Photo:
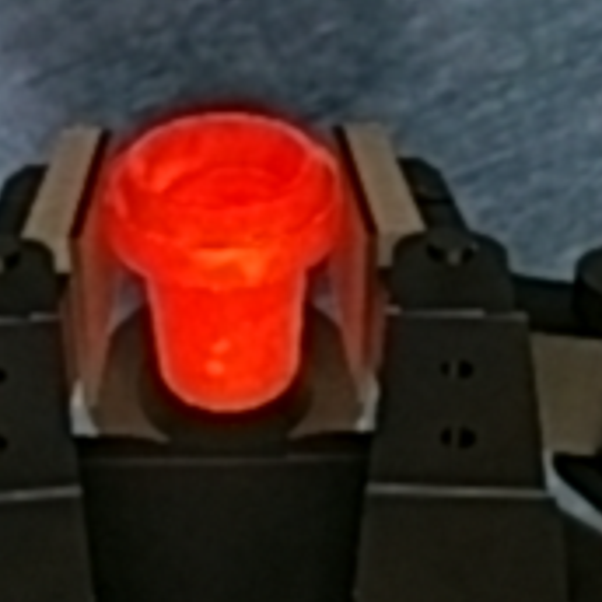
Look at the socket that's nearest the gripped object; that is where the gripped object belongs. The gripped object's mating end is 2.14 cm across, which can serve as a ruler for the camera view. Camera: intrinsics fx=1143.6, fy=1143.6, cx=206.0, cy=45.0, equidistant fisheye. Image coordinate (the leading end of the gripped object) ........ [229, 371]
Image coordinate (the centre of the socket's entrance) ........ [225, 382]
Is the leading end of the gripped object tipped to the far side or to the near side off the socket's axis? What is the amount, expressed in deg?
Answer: near side, 11°

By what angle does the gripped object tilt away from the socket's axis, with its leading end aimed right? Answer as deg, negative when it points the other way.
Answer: 0

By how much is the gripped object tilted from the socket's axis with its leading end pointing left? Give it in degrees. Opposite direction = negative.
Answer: 0

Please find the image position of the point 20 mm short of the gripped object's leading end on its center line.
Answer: [225, 258]

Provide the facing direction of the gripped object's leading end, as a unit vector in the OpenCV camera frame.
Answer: [0.04, 0.91, 0.41]

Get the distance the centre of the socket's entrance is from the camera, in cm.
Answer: 16.8 cm

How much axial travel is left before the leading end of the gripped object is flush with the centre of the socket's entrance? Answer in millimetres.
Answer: 2.1 mm

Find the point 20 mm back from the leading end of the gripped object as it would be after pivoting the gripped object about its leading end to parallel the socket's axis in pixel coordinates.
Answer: [226, 277]
